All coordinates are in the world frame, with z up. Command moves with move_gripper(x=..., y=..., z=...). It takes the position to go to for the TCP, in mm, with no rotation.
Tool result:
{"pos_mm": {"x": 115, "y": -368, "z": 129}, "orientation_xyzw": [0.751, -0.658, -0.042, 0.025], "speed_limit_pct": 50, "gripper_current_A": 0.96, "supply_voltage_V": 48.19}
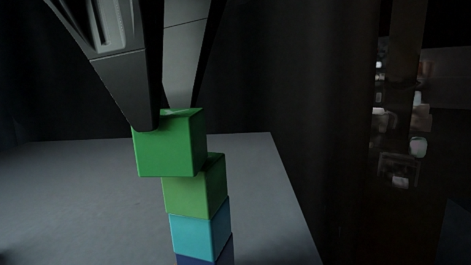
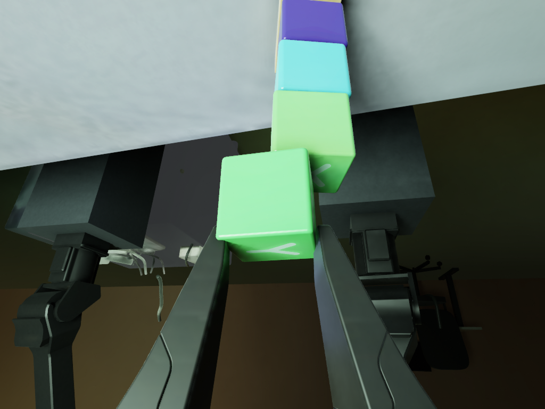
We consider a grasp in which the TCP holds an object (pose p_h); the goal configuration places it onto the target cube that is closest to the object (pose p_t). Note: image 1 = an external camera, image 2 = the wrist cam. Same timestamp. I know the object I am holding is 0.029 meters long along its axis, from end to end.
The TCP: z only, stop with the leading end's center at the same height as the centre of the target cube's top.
move_gripper(x=115, y=-368, z=128)

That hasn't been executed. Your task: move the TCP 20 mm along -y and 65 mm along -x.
move_gripper(x=50, y=-388, z=129)
